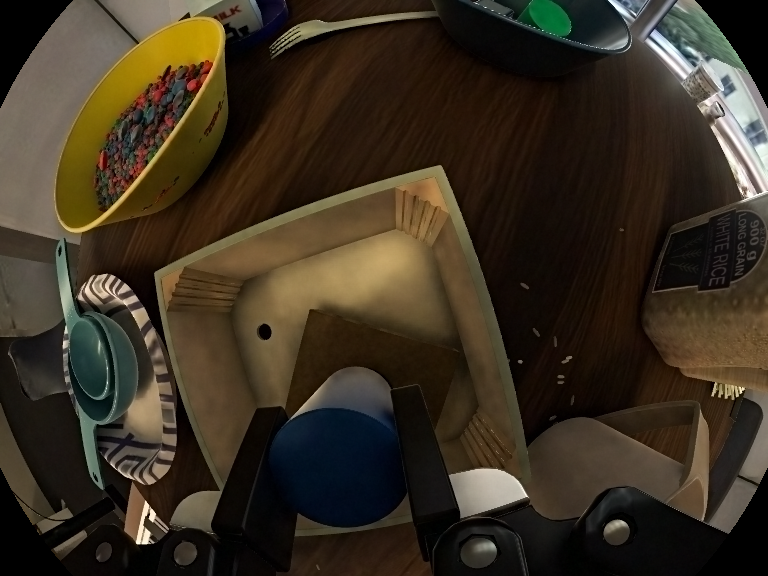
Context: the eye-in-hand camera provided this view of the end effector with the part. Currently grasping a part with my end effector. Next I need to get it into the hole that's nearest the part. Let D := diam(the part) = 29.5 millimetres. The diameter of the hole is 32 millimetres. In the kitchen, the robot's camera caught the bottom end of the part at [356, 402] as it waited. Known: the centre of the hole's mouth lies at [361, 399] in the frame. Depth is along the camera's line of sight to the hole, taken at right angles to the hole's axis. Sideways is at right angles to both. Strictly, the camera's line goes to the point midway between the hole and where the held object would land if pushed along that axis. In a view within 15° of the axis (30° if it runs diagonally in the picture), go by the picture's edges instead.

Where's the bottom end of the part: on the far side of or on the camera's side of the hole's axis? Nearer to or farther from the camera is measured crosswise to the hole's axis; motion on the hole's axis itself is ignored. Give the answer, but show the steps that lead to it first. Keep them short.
Leading end at [356, 402], hole at [361, 399]
Gap along the axis ≈ 25.0 mm
Pushed straight in, it lands at [363, 386]
Its miss has a component of 12.0 px towards the camera
Scale that way ≈ 1.95 px/mm
Offset = 12.0 / 1.95 = 6.2 mm
So: camera's side
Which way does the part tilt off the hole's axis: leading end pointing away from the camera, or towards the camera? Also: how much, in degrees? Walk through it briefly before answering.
Leading end at [356, 402]
50 mm back along its center line: [342, 456]
If it were straight, that would be at [328, 464]
The difference has a component of 12.9 px towards the camera
At about 3.46 px/mm, that's 12.9 / 3.46 = 3.7 mm
Its rear end leans asin(3.7 / 50) = 4° that way, so its leading end points away from the camera
So: away, 4°
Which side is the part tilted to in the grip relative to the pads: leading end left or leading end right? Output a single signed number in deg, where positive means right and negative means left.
-1
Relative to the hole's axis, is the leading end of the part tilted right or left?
left
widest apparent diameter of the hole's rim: 66 px
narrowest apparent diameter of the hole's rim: 61 px
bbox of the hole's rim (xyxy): [328, 366, 394, 429]
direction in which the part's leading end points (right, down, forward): [-0.03, 0.13, 0.99]
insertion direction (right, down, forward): [0.04, 0.08, 1.00]
